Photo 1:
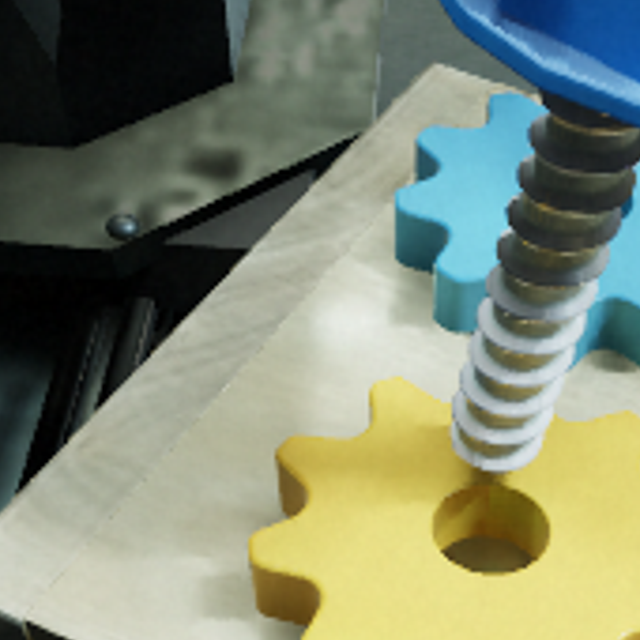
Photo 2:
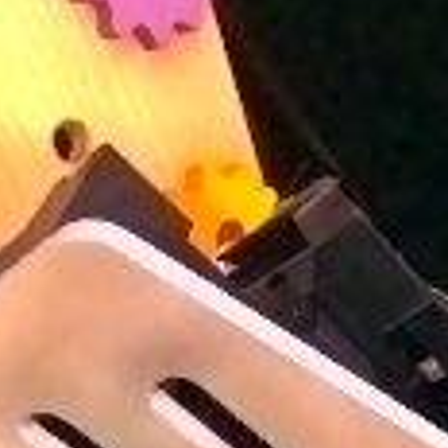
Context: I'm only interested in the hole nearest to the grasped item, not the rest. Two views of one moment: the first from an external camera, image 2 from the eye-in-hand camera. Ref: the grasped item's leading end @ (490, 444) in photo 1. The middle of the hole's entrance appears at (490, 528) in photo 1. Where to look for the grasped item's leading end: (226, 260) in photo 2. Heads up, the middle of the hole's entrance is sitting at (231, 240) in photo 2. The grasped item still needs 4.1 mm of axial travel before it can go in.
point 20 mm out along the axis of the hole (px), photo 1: (504, 394)
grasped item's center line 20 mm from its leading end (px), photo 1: (538, 296)
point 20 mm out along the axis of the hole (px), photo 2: (273, 239)
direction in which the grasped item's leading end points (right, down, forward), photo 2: [-0.62, 0.10, 0.78]
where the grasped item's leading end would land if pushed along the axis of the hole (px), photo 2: (218, 260)
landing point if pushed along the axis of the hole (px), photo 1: (488, 470)
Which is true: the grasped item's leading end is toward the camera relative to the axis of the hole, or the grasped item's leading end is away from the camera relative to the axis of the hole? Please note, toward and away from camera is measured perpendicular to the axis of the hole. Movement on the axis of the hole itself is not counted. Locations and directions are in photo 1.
away
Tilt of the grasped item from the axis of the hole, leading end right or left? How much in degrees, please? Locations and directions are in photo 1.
10 degrees left
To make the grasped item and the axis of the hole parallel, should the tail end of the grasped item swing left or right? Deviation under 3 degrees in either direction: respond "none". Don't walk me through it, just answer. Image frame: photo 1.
left
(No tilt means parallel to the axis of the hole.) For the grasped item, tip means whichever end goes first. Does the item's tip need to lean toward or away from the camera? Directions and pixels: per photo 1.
It needs to lean away from the camera.
